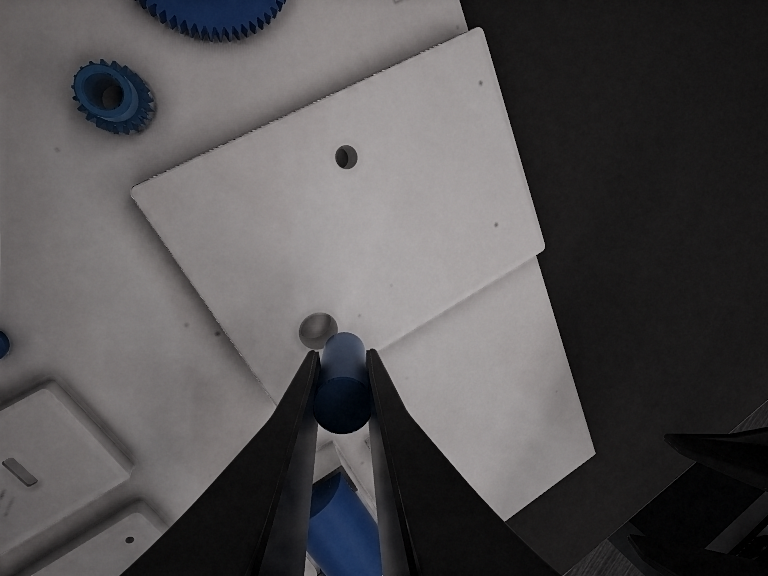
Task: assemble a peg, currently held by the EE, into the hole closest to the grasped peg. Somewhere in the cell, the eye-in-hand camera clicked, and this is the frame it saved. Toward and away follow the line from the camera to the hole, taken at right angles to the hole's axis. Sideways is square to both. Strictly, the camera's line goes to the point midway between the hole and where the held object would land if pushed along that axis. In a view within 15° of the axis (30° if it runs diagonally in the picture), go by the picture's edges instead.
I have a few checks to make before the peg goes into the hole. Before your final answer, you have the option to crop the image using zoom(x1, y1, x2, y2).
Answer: zoom(290, 280, 480, 470)
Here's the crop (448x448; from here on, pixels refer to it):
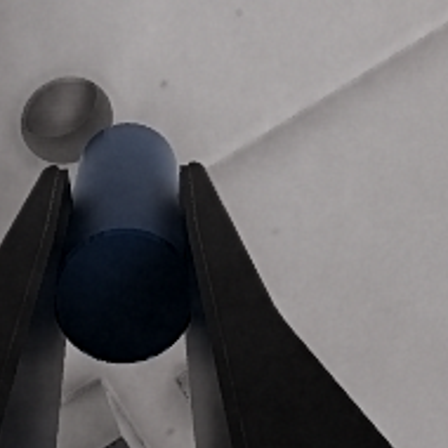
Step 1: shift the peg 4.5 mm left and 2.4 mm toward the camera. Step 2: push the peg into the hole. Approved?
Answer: No. Tilt the peg's rear end 9.7 degrees right and 13.4 degrees away from the camera, pivoting on its leading end. Then make that move, and push it straight in.
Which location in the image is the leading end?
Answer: (128, 170)
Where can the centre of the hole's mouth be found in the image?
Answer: (67, 121)
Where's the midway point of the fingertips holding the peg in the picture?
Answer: (119, 179)
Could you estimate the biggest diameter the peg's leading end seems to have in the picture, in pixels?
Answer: 99 px
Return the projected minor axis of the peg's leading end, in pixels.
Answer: 94 px
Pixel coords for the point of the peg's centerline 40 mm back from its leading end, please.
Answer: (125, 265)
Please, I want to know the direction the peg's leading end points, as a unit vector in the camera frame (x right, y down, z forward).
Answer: [-0.09, -0.14, 0.99]
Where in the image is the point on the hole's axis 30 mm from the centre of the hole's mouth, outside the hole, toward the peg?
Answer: (105, 188)
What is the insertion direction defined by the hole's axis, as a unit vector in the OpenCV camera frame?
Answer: [-0.34, -0.25, 0.91]
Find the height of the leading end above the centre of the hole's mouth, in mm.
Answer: 24.4 mm
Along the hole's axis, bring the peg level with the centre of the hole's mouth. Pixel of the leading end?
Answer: (95, 118)
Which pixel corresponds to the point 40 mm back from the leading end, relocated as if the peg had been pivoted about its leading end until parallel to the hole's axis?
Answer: (208, 295)
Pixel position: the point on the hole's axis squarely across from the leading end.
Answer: (97, 173)
